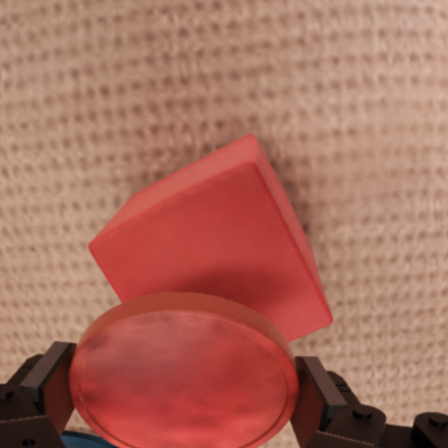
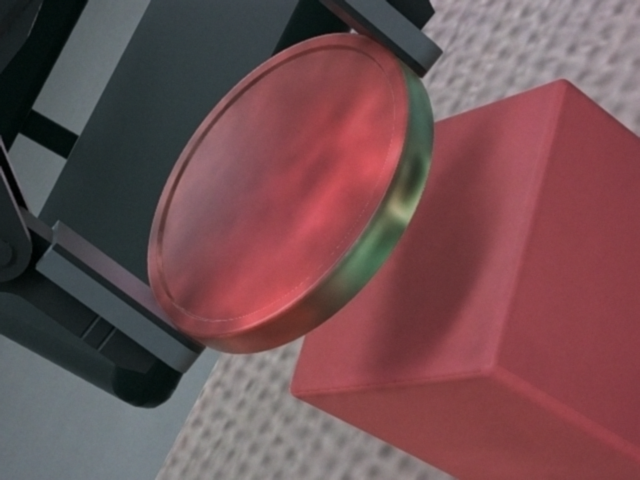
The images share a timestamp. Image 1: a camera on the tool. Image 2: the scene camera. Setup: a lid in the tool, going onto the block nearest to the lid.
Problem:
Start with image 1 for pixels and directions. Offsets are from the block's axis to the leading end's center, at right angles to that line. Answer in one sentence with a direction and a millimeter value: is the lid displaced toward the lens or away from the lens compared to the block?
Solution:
It is displaced 15.0 mm away from the lens.
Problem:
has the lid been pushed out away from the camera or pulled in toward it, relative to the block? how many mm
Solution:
pushed out away from the camera, 15.0 mm
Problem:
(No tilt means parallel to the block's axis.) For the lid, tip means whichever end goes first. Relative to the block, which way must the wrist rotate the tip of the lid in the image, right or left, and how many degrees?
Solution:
Right, 6 degrees
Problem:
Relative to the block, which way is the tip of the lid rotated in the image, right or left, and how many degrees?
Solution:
Left, 6 degrees
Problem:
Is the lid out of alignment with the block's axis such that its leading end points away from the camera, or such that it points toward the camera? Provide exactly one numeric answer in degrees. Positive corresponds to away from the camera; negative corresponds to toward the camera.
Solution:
-7
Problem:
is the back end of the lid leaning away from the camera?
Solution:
yes
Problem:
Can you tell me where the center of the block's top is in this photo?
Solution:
[210, 286]
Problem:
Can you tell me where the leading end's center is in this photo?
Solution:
[184, 381]
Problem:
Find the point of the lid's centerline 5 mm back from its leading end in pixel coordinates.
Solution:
[183, 392]
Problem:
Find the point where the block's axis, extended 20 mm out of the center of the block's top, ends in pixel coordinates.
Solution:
[205, 313]
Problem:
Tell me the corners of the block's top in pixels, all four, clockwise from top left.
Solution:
[82, 245], [250, 156], [335, 324], [178, 387]
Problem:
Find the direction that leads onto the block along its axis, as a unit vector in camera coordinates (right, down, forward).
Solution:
[0.10, -0.36, 0.93]
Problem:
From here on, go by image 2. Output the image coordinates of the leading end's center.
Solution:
[296, 198]
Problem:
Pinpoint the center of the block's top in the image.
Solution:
[416, 242]
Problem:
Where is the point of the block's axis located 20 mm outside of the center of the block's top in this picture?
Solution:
[350, 202]
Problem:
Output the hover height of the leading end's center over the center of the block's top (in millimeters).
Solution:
39.1 mm
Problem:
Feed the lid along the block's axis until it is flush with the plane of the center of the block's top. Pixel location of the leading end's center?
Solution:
[433, 280]
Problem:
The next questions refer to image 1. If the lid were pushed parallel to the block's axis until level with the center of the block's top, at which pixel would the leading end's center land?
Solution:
[197, 319]
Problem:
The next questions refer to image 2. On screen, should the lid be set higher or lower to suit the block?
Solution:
higher
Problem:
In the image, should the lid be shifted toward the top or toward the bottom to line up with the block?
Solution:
Toward the top
